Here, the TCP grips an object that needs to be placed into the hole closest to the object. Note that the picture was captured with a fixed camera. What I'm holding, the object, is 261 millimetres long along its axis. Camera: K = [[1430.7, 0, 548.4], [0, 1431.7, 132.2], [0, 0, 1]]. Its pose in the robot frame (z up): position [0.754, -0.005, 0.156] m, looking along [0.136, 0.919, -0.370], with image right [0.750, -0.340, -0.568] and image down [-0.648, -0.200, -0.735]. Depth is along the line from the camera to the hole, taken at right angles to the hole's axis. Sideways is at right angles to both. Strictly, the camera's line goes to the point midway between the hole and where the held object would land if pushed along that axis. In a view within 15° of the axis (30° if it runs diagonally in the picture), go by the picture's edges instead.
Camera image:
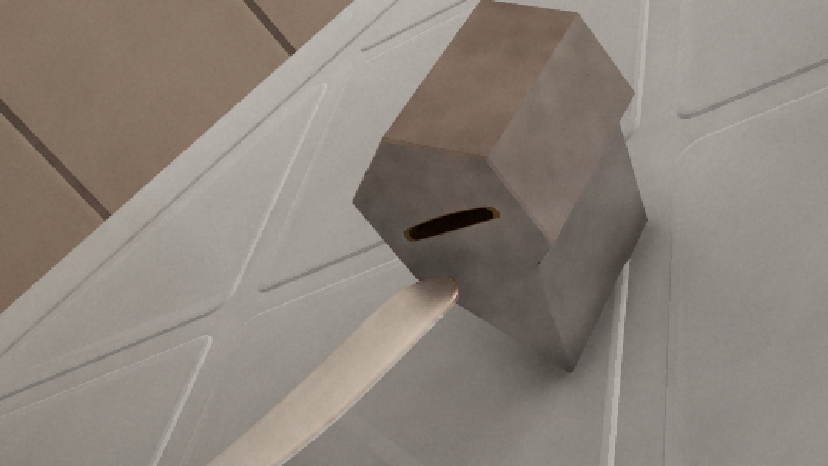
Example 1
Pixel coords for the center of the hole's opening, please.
[448, 223]

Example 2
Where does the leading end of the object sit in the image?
[446, 278]

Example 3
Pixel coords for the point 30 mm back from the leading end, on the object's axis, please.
[296, 416]

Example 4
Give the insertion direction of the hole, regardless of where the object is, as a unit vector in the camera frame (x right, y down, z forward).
[0.37, -0.63, 0.68]

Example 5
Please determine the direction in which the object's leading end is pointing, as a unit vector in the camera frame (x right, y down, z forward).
[0.62, -0.55, 0.56]

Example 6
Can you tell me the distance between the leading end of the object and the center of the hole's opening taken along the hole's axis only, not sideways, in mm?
7.7 mm

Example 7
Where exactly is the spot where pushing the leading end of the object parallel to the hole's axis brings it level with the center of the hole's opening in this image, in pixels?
[468, 241]

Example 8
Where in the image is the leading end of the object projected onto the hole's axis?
[426, 259]

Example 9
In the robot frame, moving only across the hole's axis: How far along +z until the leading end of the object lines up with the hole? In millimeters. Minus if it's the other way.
4.1

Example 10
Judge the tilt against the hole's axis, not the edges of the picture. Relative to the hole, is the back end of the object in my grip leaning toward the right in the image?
No

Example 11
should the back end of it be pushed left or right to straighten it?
right

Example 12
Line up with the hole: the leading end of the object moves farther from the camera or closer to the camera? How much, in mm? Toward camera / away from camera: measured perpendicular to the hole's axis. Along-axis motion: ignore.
closer, 1.4 mm

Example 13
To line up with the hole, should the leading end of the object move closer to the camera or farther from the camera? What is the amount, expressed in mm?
closer, 1.4 mm

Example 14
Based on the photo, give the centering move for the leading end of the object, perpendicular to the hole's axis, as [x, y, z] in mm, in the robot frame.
[-0.4, 0.5, 4.1]

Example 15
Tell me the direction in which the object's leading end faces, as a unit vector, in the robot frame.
[0.90, 0.41, -0.15]

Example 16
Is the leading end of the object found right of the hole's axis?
yes

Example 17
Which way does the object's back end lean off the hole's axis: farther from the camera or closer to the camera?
farther

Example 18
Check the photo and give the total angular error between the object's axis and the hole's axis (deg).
16°
